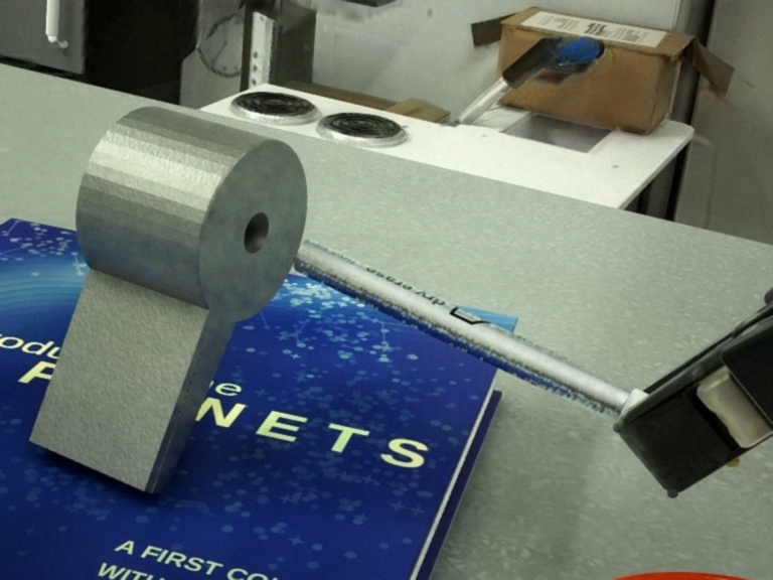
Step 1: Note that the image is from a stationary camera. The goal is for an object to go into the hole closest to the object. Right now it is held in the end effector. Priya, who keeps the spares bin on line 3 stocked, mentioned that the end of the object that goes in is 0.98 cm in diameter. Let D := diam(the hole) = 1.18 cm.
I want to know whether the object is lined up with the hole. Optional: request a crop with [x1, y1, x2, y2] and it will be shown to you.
[200, 140, 430, 370]
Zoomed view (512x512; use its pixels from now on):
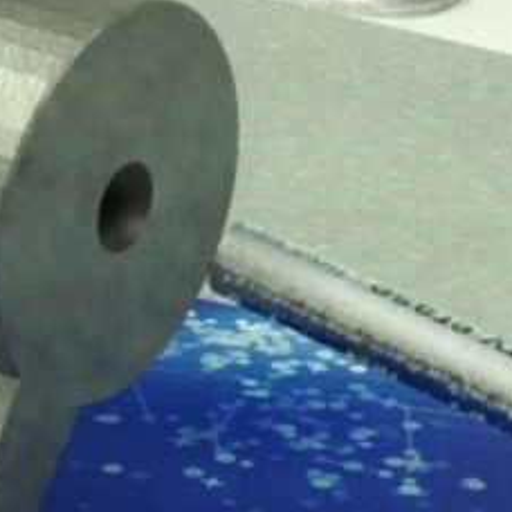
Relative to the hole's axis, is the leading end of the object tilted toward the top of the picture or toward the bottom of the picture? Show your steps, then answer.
Leading end at [227, 255]
30 mm back along its center line: [434, 352]
If it were straight, that would be at [439, 323]
The difference has a component of 30.1 px toward the bottom of the picture
At about 8.4 px/mm, that's 30.1 / 8.4 = 3.6 mm
Its rear end leans asin(3.6 / 30) = 7° that way, so its leading end points toward the top of the picture
Answer: Up
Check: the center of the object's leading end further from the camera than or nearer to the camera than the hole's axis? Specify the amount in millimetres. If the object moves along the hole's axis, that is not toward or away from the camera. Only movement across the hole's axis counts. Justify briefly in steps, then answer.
Leading end at [227, 255], hole at [125, 207]
Gap along the axis ≈ 13.5 mm
Pushed straight in, it lands at [137, 226]
Its miss has a component of 17.2 px further from the camera
Scale that way ≈ 4.14 px/mm
Offset = 17.2 / 4.14 = 4.2 mm
Answer: 4.2 mm further
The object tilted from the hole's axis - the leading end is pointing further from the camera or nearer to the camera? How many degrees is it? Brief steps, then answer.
If it were straight, the object would be seen about 61° from end-on
It's seen about 65° from end-on
Its rear end leans 65 - 61 = 4° further from the camera, so its leading end points nearer to the camera
Answer: 4 deg nearer
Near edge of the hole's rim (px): [101, 199]
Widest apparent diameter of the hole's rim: 95 px
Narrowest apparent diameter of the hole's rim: 49 px
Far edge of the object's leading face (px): [243, 259]
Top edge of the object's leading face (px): [243, 218]
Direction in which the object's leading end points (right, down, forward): [-0.85, -0.40, 0.35]
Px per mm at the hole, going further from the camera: 4.2
